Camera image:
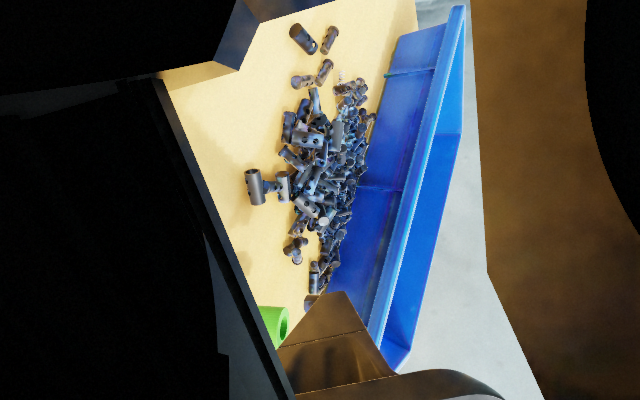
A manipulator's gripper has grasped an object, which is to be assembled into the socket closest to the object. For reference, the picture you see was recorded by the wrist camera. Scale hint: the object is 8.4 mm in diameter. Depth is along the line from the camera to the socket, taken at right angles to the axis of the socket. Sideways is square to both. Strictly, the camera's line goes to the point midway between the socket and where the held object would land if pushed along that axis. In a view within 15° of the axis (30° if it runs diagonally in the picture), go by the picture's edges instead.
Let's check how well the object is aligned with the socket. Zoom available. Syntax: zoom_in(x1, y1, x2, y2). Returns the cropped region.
zoom_in(240, 230, 370, 360)
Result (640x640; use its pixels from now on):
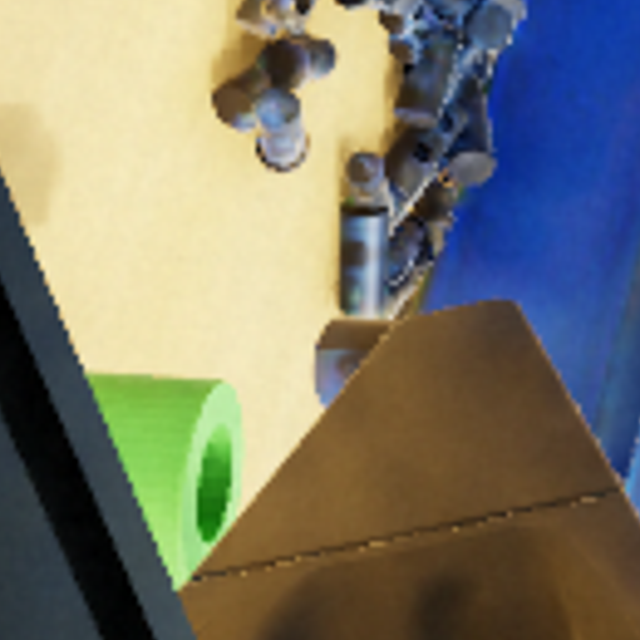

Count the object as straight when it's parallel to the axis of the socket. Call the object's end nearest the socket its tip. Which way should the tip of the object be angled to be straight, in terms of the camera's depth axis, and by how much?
Toward the camera, 14.4°

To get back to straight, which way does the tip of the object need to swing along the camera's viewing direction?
Toward the camera

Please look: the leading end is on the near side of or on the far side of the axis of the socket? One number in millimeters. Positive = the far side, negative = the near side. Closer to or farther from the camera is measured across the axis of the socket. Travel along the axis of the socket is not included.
-12.9

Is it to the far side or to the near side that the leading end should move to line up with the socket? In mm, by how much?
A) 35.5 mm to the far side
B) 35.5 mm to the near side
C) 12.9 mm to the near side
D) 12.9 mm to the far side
D

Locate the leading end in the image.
(332, 364)

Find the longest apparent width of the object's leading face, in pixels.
98 px

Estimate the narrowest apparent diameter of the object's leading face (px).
43 px

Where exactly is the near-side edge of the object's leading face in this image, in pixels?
(310, 360)

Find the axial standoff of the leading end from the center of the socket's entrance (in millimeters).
14.2 mm

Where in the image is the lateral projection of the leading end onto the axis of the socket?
(353, 493)

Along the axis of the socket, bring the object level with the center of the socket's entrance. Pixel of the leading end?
(187, 355)

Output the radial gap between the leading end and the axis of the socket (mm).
17.1 mm
